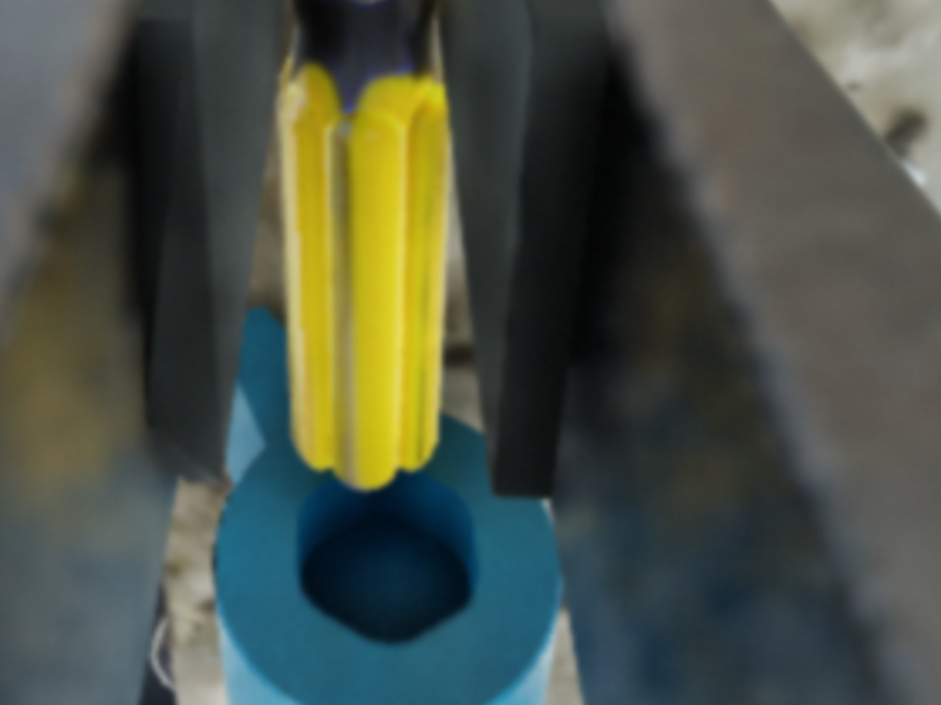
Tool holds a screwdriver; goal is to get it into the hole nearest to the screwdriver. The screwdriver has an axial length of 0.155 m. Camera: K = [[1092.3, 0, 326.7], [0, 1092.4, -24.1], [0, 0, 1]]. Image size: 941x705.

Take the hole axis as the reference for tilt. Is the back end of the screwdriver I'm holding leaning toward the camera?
No.
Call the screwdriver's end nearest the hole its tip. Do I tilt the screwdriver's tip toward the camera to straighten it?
No.
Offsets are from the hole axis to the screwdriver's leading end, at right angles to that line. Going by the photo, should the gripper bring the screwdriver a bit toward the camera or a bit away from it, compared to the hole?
A bit toward the camera, 10.9 mm.
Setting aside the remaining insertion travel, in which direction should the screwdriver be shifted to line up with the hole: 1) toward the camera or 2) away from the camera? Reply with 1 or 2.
1
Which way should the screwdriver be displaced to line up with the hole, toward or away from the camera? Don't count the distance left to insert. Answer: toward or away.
toward
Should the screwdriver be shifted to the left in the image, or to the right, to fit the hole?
It should be shifted to the right.
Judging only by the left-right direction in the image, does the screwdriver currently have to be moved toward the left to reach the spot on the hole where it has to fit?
No
